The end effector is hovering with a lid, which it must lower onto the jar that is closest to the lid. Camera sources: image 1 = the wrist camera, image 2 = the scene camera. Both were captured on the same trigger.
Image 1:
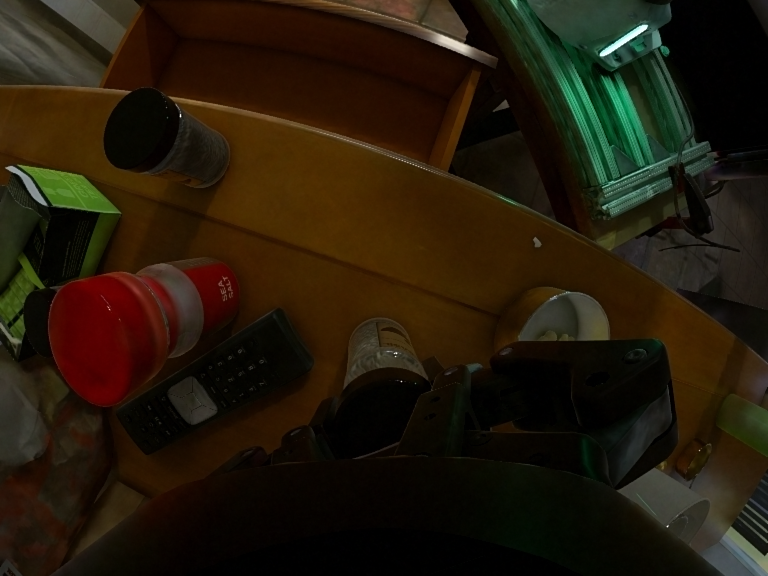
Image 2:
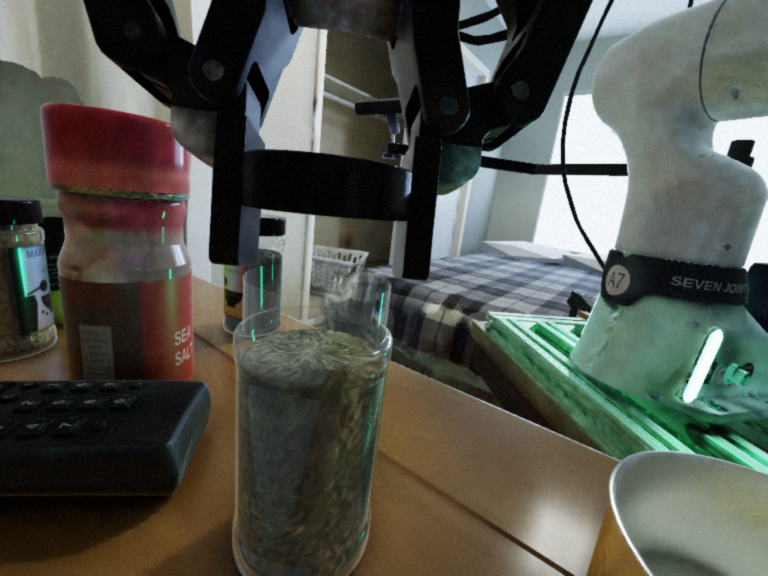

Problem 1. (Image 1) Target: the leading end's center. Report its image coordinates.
(389, 415)
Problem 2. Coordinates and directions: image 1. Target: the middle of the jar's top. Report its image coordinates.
(386, 391)
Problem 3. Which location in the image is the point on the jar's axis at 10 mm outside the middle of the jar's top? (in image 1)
(388, 400)
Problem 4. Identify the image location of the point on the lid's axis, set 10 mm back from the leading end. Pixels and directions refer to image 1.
(390, 427)
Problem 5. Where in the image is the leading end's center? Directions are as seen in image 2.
(328, 212)
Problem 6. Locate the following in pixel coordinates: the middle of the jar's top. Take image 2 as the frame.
(317, 327)
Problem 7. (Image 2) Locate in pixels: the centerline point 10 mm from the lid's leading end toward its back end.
(330, 175)
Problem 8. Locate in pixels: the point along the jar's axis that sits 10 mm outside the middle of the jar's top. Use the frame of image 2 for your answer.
(319, 293)
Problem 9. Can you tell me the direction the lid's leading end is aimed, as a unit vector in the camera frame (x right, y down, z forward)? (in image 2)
[-0.10, 0.97, 0.23]
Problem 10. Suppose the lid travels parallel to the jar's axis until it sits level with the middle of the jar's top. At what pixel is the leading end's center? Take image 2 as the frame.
(320, 321)
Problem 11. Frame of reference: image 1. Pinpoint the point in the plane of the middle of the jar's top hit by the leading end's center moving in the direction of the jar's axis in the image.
(384, 383)
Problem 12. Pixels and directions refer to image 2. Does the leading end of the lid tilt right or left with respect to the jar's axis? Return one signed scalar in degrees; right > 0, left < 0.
+1
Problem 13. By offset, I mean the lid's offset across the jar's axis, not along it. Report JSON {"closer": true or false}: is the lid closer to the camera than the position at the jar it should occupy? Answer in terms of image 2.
{"closer": false}
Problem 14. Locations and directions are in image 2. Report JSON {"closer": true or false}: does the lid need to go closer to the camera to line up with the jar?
{"closer": true}
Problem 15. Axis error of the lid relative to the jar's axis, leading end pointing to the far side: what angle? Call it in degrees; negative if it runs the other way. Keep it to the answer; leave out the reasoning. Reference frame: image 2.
-1
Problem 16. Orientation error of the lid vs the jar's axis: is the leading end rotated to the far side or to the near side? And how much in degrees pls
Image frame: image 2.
1 degree to the near side
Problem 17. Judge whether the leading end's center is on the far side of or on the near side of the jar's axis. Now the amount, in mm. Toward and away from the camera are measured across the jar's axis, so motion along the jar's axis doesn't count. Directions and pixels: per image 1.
5 mm to the near side
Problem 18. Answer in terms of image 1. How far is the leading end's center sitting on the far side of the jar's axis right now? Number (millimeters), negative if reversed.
-5
